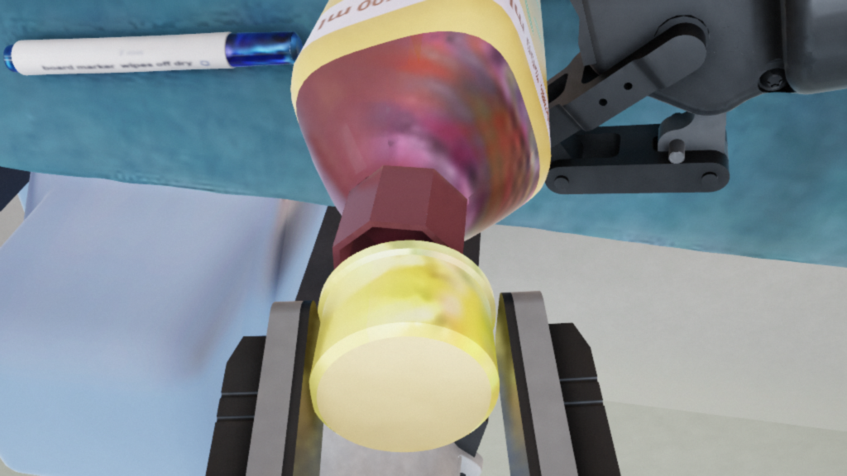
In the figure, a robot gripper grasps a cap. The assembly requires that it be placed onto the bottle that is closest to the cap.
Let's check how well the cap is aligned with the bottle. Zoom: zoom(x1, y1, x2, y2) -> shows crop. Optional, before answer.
zoom(280, 170, 560, 450)
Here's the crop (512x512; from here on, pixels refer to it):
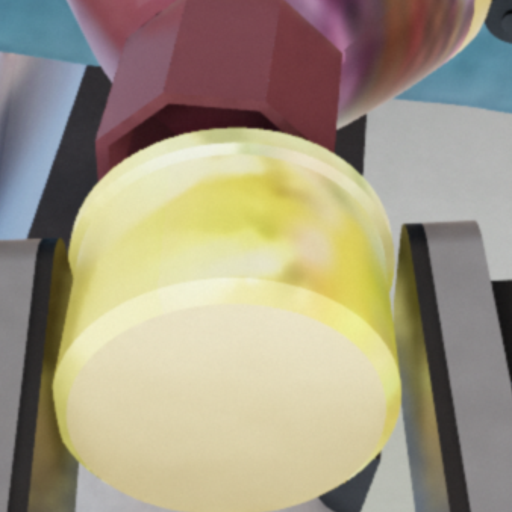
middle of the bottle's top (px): [213, 188]
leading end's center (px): [232, 253]
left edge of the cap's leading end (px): [71, 236]
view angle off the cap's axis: 40 degrees
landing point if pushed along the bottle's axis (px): [243, 189]
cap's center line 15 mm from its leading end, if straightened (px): [213, 366]
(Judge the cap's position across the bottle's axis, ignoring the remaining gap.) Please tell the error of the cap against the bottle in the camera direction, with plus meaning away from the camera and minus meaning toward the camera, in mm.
-0.7 mm
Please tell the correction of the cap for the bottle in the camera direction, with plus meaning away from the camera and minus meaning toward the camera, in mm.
+0.7 mm
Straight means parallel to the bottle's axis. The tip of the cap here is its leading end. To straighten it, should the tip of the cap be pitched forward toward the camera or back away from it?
The tip should be pitched forward toward the camera.
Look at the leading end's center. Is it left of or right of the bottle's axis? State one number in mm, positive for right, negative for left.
+3.2
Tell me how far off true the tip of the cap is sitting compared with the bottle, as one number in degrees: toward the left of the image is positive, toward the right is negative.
6°
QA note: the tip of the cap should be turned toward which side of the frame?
Right
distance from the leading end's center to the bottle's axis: 3.2 mm
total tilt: 9 degrees
